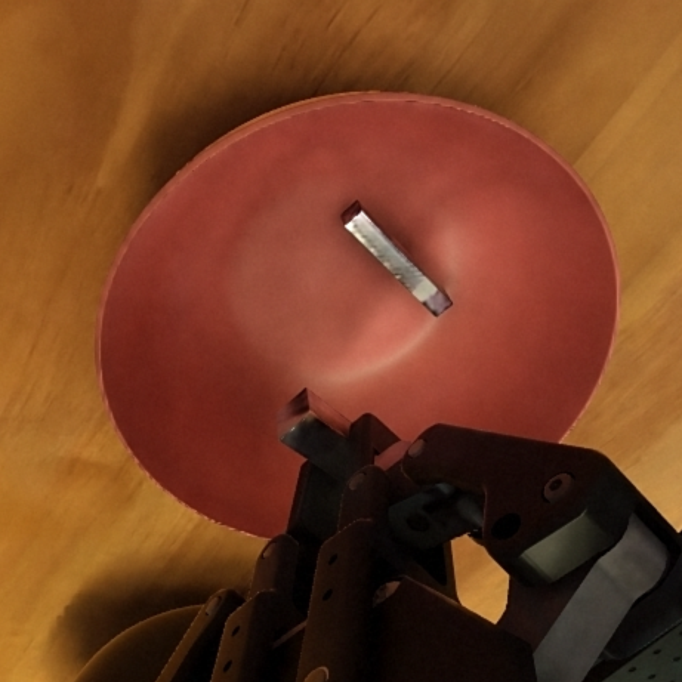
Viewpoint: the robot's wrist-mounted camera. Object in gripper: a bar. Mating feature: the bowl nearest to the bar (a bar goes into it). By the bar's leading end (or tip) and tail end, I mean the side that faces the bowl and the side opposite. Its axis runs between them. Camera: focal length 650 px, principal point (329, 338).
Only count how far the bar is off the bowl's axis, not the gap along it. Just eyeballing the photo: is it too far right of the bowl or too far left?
It's too far left.
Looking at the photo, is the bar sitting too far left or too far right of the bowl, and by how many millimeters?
Too far left, 11.6 mm
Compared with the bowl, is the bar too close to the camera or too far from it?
Too far
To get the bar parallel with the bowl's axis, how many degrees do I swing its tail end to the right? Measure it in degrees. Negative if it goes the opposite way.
1
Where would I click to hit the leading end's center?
(355, 448)
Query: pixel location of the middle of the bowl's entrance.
(369, 368)
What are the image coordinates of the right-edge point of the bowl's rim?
(617, 293)
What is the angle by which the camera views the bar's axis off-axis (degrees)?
43°
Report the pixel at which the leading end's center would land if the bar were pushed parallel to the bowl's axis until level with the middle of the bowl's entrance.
(346, 411)
